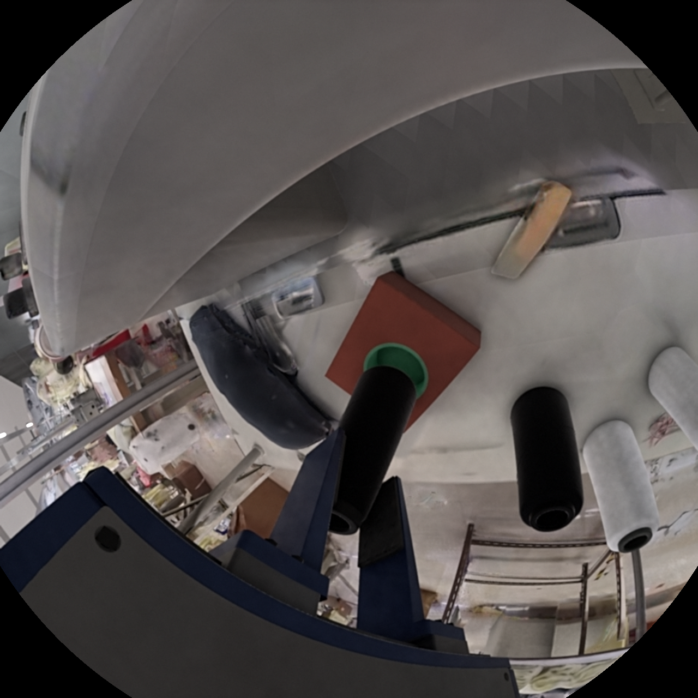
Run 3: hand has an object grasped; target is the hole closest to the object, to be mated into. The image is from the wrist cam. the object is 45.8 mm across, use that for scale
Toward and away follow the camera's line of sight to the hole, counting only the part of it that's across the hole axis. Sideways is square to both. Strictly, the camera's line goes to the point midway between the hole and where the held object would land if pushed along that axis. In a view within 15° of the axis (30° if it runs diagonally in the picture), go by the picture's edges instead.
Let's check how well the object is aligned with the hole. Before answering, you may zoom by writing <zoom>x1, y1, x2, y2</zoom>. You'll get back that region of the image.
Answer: <zoom>220, 250, 490, 520</zoom>
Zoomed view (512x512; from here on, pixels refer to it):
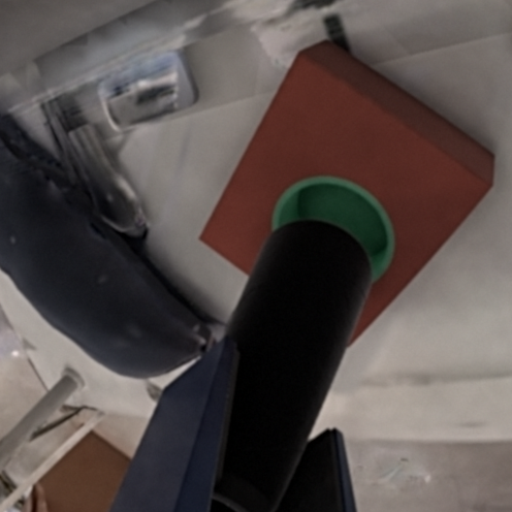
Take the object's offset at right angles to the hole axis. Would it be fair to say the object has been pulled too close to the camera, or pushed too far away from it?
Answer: pushed
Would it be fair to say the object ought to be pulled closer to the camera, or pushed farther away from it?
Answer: pulled
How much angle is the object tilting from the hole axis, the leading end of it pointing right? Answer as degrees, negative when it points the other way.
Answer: -7
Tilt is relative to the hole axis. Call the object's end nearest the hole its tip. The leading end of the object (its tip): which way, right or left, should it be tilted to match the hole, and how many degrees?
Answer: Right, 7°
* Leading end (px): (317, 264)
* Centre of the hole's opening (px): (331, 237)
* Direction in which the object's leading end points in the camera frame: [0.34, -0.44, 0.83]
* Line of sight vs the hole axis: 33°
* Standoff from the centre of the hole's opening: 10.1 mm
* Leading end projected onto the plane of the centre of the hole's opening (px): (325, 251)
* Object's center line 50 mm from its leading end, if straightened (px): (266, 339)
